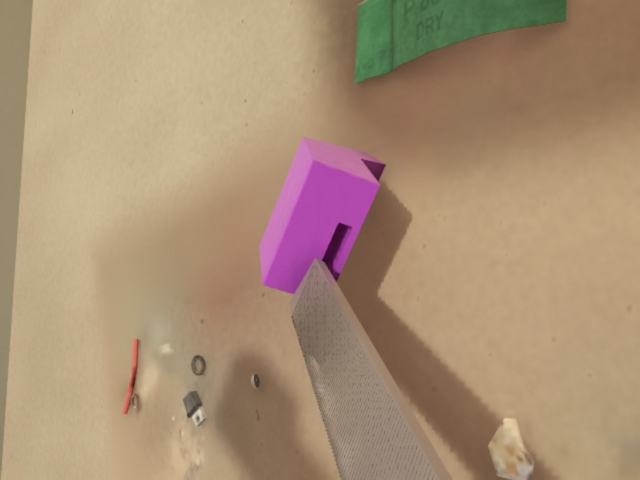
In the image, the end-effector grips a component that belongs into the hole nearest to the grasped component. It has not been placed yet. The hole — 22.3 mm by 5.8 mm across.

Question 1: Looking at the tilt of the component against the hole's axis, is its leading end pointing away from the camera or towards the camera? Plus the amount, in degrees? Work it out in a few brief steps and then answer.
Leading end at (306, 282)
50 mm back along its center line: (333, 344)
If it were straight, that would be at (324, 357)
The difference has a component of 9.0 px towards the camera
At about 2.9 px/mm, that's 9.0 / 2.9 = 3.1 mm
Its rear end leans asin(3.1 / 50) = 4° that way, so its leading end points away from the camera
Answer: 4° away
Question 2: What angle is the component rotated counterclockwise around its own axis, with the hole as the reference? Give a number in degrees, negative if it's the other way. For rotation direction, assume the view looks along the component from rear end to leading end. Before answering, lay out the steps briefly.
Across its leading end, its midline runs from (293, 303) to (319, 259)
Matched to the hole, that would run from (297, 305) to (315, 258)
So it's rolled about 10° clockwise
Answer: -10
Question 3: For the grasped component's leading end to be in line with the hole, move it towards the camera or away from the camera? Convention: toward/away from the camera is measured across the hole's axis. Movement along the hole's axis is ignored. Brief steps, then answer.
Leading end at (306, 282), hole at (334, 251)
Gap along the axis ≈ 2.8 mm
Pushed straight in, it lands at (305, 278)
Its miss has a component of 17.9 px away from the camera
Scale that way ≈ 2.42 px/mm
Offset = 17.9 / 2.42 = 7.4 mm
Answer: Towards
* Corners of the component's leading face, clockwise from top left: (315, 257), (324, 262), (297, 306), (288, 301)
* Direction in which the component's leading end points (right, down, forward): [-0.18, -0.30, 0.94]
